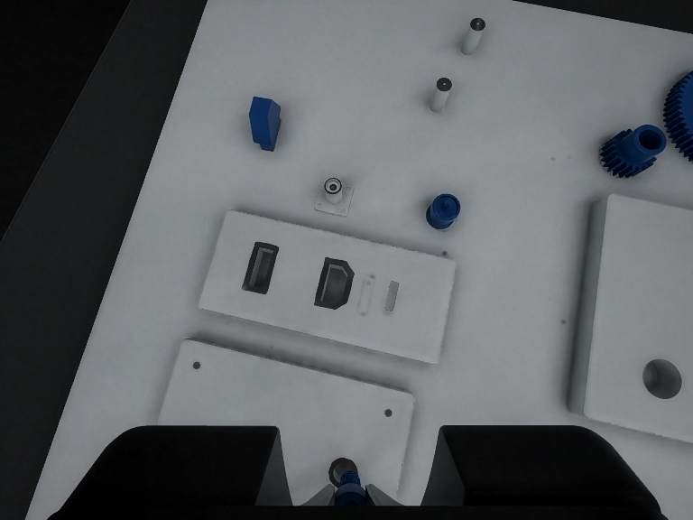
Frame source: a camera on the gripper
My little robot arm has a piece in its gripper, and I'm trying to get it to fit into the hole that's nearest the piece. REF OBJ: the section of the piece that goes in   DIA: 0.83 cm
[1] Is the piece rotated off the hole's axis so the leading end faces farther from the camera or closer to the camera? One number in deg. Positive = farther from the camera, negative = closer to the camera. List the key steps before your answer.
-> Leading end at [350, 481]
20 mm back along its center line: [350, 501]
If it were straight, that would be at [350, 500]
The difference has a component of 0.5 px farther from the camera
At about 3.04 px/mm, that's 0.5 / 3.04 = 0.2 mm
Its rear end leans asin(0.2 / 20) = 1° that way, so its leading end points closer to the camera
Answer: -1
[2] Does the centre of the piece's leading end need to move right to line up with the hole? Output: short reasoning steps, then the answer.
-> Leading end at [350, 481], hole at [343, 473]
Gap along the axis ≈ 9.8 mm
Pushed straight in, it lands at [350, 473]
Its miss has a component of 6.8 px right
Scale that way ≈ 2.29 px/mm
Offset = 6.8 / 2.29 = 3.0 mm
Answer: no
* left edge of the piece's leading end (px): [340, 480]
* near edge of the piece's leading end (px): [350, 470]
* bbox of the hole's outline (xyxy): [333, 462, 353, 484]
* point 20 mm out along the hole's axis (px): [342, 491]
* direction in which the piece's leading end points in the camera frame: [0.00, 0.19, 0.98]
